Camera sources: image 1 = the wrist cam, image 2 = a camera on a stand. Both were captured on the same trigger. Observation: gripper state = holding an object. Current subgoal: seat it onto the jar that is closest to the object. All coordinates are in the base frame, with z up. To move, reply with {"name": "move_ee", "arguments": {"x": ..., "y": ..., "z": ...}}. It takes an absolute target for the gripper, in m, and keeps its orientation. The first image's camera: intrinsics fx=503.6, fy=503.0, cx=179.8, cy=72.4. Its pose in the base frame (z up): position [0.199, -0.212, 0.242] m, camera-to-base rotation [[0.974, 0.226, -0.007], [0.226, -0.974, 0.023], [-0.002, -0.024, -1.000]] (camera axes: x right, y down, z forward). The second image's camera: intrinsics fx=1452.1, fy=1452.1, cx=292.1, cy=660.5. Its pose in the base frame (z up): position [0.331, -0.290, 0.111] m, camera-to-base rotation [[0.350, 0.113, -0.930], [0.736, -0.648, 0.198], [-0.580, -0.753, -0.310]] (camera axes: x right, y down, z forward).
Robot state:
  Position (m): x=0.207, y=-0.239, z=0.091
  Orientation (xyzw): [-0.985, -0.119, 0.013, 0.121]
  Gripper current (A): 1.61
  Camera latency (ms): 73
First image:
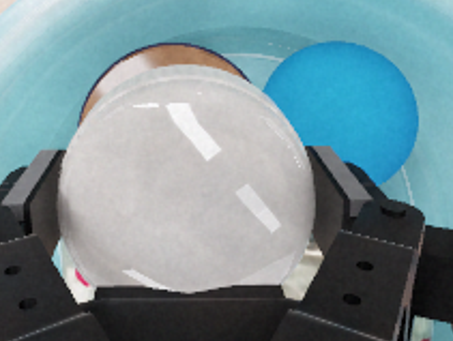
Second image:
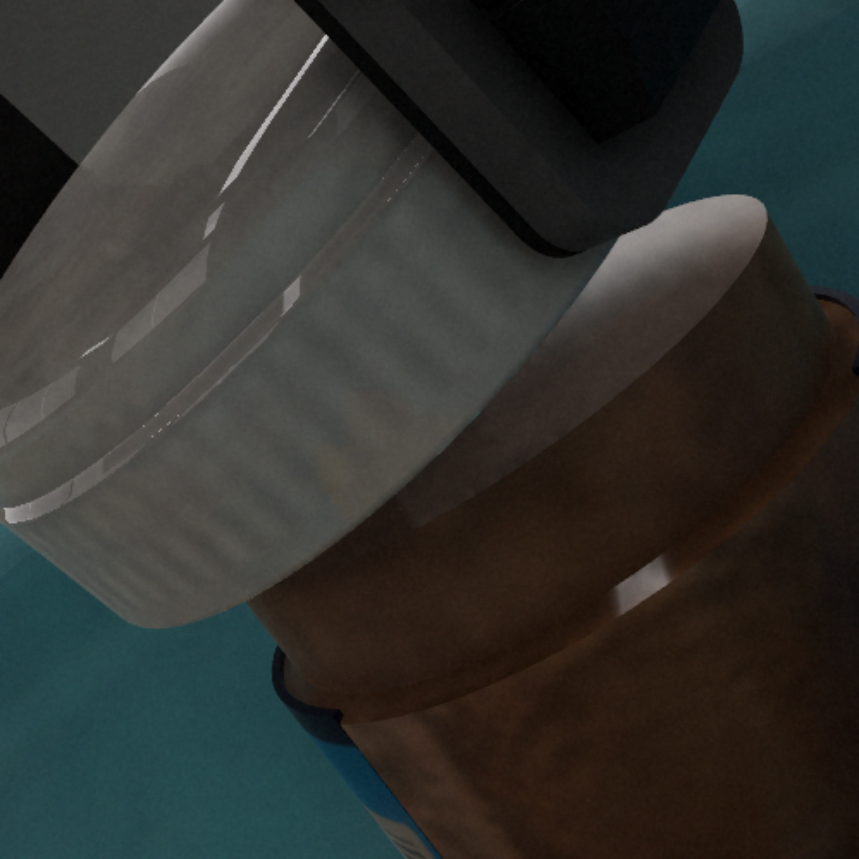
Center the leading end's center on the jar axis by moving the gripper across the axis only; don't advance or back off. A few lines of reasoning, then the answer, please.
Now at x=0.207, y=-0.239, z=0.091
Move by x=-0.006, y=0.008, z=0.000
x: 0.207 - 0.006 = 0.201
y: -0.239 + 0.008 = -0.231
z: 0.091 + 0.000 = 0.091
So: {"name": "move_ee", "arguments": {"x": 0.201, "y": -0.231, "z": 0.091}}

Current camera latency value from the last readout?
73 ms

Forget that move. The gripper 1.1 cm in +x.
{"name": "move_ee", "arguments": {"x": 0.218, "y": -0.239, "z": 0.091}}
